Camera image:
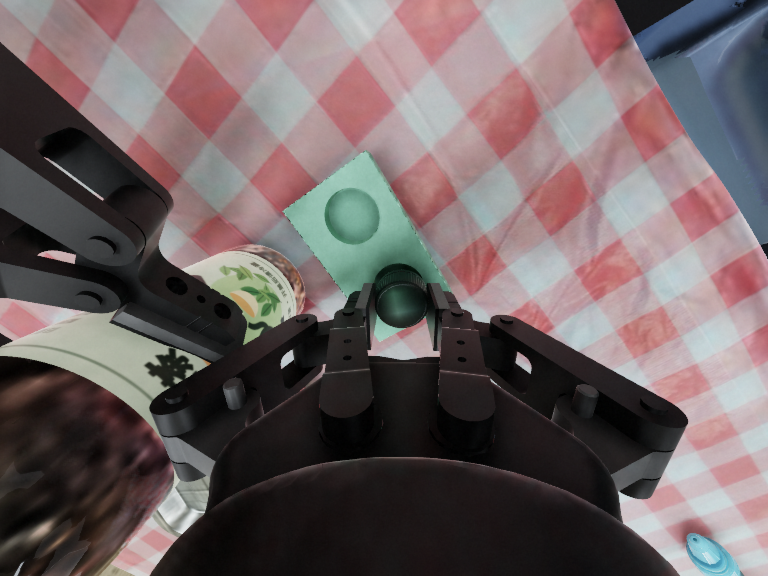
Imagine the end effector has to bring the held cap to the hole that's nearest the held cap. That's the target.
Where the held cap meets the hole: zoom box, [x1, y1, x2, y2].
[340, 250, 460, 370]
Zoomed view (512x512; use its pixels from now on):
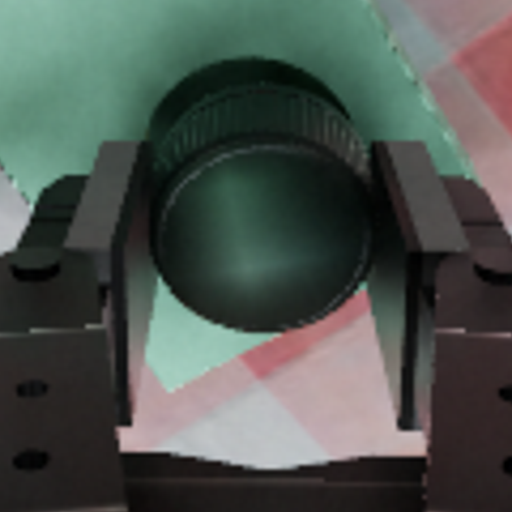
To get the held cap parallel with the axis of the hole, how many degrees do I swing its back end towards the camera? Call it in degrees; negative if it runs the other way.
3
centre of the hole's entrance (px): (250, 160)
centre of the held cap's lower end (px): (262, 181)
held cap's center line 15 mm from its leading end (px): (262, 233)
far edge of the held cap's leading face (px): (262, 273)
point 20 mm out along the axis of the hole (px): (249, 220)
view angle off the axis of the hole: 22°
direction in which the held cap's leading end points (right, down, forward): [0.05, -0.43, 0.90]
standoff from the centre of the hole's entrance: 3.0 mm
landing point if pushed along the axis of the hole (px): (261, 173)
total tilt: 3°
